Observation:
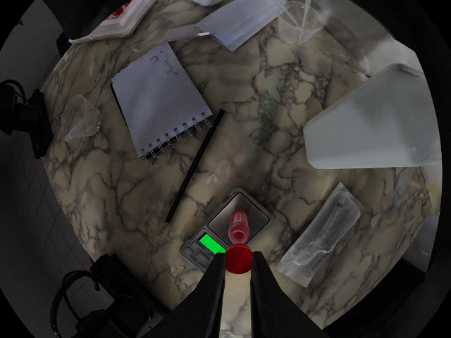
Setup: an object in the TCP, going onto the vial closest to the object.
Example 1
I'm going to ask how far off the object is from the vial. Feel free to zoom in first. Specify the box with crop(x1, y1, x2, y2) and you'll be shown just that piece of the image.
crop(200, 190, 300, 290)
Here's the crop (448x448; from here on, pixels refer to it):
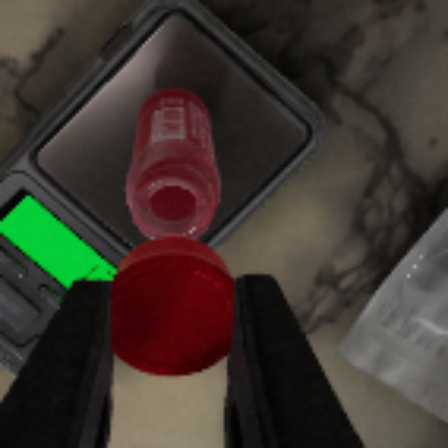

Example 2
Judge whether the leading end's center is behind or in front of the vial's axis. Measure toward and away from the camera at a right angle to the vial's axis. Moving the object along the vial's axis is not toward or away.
in front

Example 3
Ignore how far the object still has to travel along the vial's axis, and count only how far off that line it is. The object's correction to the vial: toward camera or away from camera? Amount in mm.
Away from camera, 5.0 mm.

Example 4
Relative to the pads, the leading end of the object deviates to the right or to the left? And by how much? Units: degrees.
right, 0.5°

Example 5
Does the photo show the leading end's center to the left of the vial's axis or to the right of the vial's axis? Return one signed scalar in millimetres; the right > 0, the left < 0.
0.0

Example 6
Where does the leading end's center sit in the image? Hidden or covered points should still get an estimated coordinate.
(172, 288)

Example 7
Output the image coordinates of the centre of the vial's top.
(173, 209)

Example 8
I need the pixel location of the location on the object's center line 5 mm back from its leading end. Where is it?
(172, 305)

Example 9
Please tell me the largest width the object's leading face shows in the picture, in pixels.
119 px

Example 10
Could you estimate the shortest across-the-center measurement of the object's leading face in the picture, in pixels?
102 px

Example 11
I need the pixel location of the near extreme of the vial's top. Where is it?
(173, 170)

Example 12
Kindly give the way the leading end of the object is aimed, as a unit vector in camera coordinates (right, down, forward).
[0.08, 0.02, 1.00]

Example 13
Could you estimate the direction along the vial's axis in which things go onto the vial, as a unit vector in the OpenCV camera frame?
[0.08, 0.00, 1.00]

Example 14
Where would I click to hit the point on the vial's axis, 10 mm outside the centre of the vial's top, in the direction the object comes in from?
(172, 230)

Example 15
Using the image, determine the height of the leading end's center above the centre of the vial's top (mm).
41.2 mm

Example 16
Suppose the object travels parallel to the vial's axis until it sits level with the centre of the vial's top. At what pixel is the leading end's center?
(173, 184)

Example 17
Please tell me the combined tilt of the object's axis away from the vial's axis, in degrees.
1.4°

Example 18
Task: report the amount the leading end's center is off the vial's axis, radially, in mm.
5.0 mm
